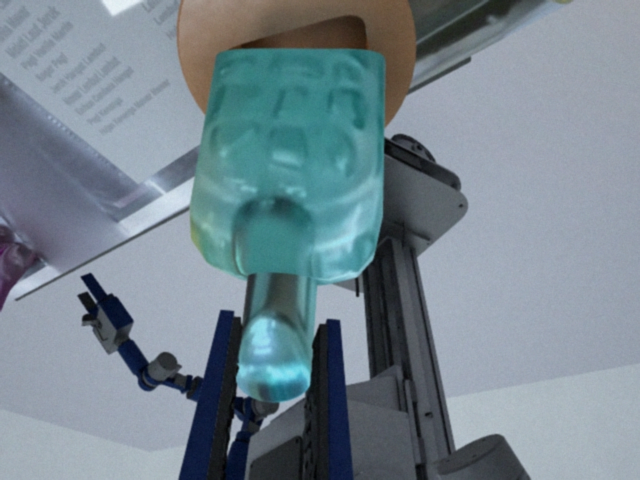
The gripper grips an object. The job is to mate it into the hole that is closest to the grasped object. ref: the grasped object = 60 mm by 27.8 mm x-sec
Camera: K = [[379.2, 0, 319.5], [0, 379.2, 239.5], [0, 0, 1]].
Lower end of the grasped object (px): x=302, y=74
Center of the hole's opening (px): x=297, y=68
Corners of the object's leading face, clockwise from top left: x=212, y=45, x=386, y=46, x=379, y=99, x=234, y=97
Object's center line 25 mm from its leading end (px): x=296, y=133
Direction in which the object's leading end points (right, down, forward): [0.06, -0.96, 0.29]
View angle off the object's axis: 50°
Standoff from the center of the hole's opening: 24 mm
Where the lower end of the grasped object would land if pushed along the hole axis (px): x=305, y=48
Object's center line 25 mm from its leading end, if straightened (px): x=298, y=108
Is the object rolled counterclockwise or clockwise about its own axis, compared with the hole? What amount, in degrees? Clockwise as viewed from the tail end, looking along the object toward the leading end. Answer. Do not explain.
12° clockwise
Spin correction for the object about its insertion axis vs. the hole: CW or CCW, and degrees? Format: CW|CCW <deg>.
CCW 12
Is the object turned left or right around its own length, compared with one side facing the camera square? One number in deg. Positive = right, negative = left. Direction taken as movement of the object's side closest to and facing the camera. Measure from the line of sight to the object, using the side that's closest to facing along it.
-10
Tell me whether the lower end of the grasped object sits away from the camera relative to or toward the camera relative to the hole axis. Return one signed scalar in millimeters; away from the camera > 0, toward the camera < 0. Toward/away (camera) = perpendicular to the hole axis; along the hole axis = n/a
-9
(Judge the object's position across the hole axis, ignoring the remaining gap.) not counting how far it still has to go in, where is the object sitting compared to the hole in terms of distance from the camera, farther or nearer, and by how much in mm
nearer, 9 mm
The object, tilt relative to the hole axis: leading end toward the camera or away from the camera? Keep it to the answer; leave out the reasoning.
Toward
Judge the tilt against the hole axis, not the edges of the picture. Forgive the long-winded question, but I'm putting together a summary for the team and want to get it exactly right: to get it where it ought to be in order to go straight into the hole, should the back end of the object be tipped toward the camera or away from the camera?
Toward
